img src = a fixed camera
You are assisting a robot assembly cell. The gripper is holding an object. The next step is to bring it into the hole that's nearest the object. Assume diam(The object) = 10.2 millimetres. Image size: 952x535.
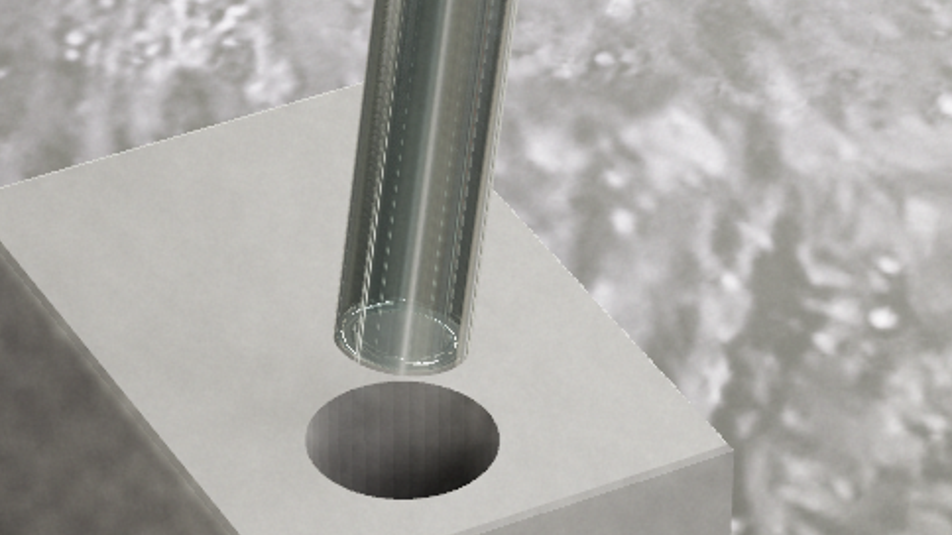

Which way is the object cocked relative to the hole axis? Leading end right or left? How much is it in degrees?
6° left
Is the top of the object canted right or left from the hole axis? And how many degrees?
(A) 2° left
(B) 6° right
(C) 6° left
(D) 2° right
B
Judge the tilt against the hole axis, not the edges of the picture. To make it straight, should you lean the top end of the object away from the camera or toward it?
toward
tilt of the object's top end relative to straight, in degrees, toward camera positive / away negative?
-5°
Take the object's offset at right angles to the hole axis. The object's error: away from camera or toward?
Away from the camera.
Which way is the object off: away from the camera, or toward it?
away
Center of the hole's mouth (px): (402,439)
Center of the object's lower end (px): (401,339)
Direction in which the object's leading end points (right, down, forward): [-0.15, 0.83, 0.53]
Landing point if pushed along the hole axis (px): (401,408)
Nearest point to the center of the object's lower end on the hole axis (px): (402,370)
